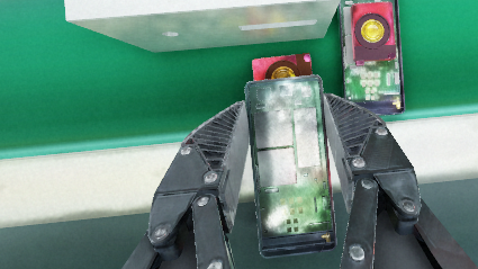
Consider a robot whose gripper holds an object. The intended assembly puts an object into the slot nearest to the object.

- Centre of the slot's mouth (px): [278, 25]
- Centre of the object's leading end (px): [283, 78]
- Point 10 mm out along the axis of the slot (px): [279, 40]
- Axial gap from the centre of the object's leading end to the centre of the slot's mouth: 36.0 mm
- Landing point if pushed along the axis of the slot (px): [278, 23]
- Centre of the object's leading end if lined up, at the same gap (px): [283, 78]

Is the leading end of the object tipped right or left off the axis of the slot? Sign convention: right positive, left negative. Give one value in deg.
-1

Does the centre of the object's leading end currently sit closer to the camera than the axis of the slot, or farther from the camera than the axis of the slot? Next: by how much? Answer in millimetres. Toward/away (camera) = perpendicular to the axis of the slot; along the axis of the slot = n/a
Can't tell exactly from this view: somewhere between 10.0 mm closer and 1.0 mm farther. A closer look or another angle would help.

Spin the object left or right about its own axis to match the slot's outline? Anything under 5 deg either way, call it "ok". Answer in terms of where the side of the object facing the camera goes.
ok

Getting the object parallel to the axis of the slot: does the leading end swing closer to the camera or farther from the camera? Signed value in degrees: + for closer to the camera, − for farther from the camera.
-1

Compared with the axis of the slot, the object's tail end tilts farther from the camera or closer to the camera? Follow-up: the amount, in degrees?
1 deg farther
